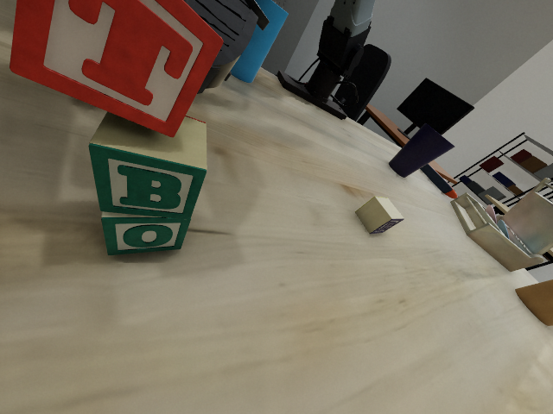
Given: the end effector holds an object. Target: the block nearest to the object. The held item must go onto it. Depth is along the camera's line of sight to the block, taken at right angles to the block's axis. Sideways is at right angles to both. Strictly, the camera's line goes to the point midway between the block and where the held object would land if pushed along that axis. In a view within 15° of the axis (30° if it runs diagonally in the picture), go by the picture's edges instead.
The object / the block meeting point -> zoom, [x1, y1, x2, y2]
[0, 0, 320, 320]
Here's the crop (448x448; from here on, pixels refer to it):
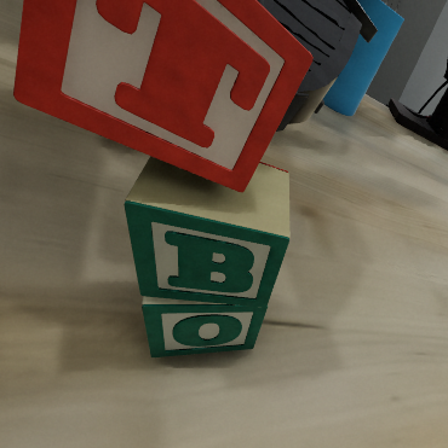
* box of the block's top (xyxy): [121, 127, 291, 239]
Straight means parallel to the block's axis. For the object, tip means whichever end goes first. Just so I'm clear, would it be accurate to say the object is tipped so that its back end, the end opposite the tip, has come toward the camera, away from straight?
No
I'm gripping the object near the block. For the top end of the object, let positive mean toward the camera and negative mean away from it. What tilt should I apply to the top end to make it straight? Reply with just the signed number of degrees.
9
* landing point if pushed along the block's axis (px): (156, 156)
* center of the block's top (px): (227, 182)
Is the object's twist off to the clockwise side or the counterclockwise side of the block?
counterclockwise
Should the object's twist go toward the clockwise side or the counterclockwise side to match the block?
clockwise
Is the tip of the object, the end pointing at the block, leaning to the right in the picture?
No
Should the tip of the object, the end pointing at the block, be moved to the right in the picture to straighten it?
Yes
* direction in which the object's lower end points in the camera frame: [-0.63, 0.68, 0.37]
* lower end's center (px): (153, 123)
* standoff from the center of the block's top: 7.1 mm
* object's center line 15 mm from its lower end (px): (178, 47)
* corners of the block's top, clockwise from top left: (165, 127), (290, 171), (291, 239), (121, 201)
